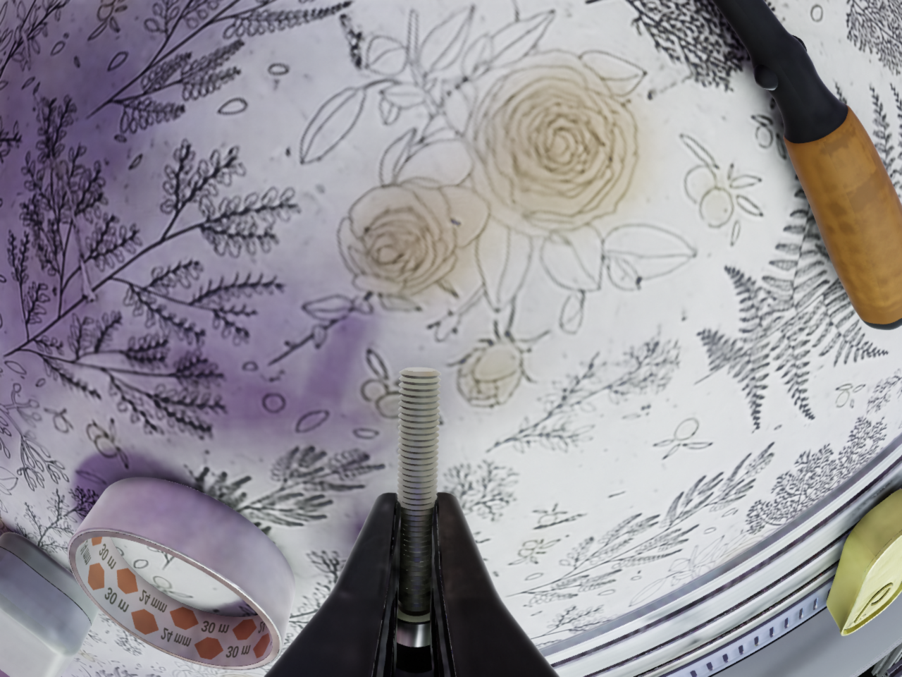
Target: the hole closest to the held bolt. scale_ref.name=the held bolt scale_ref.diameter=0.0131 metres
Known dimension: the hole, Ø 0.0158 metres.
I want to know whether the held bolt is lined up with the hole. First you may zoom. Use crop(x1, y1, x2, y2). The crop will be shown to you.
crop(270, 367, 580, 677)
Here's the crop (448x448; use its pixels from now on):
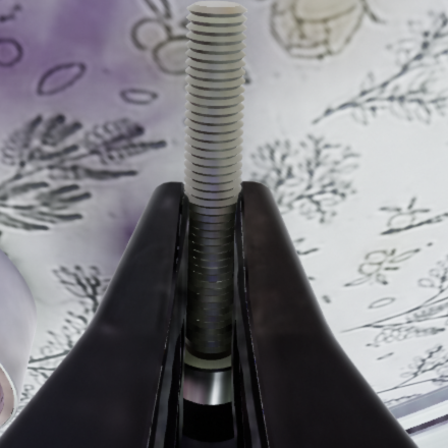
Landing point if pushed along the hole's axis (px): [210, 401]
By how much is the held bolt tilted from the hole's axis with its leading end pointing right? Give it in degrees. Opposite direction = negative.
0
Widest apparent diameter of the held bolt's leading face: 81 px
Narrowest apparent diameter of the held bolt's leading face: 49 px
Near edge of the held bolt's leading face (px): [210, 407]
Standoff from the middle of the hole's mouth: 7 mm
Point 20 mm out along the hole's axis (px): [211, 342]
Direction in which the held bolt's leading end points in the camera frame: [-0.04, 1.00, 0.08]
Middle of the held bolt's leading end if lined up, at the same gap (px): [211, 384]
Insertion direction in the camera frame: [-0.05, 0.91, 0.40]
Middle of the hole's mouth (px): [211, 403]
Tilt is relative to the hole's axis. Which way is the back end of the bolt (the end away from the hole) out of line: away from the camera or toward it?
Away from the camera
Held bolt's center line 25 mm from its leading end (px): [211, 256]
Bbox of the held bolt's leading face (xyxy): [169, 358, 251, 407]
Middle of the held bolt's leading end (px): [210, 382]
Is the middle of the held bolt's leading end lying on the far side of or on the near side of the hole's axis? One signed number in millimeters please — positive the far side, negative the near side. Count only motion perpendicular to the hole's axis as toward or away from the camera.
0
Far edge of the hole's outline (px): [211, 366]
